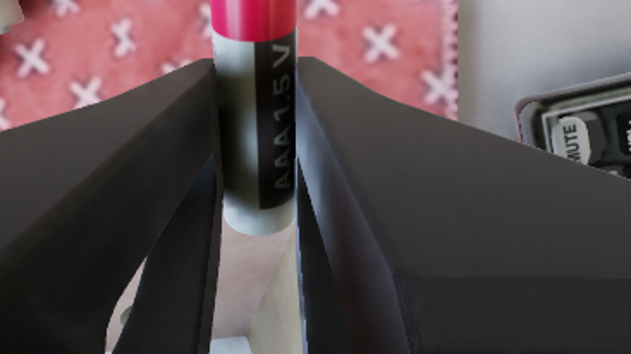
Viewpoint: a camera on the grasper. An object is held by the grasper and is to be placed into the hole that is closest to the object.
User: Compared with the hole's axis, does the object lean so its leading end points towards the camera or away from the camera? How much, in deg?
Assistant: 22° away
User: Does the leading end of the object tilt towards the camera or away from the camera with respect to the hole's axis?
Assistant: Away
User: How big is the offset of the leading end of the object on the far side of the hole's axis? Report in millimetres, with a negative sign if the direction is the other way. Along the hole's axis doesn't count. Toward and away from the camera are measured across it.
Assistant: 0.4
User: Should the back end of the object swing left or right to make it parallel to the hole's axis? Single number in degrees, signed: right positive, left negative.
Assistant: -9
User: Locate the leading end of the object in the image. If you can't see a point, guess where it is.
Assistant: [260, 214]
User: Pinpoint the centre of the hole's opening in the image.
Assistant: [158, 307]
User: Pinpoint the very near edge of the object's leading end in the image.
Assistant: [267, 238]
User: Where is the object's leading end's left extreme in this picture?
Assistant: [224, 221]
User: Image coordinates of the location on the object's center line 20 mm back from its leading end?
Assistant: [256, 92]
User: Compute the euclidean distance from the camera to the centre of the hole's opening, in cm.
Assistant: 11.3 cm
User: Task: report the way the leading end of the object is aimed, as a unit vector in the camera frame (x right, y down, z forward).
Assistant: [0.04, 0.82, 0.58]
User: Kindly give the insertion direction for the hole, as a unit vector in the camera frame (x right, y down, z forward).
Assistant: [0.26, 0.93, 0.25]
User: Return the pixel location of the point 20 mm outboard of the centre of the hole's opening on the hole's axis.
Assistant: [116, 176]
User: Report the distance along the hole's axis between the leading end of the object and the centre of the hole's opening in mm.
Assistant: 8.7 mm
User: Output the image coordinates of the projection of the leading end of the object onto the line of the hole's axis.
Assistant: [140, 252]
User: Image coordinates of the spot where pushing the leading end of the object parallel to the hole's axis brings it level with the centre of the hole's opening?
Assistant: [275, 270]
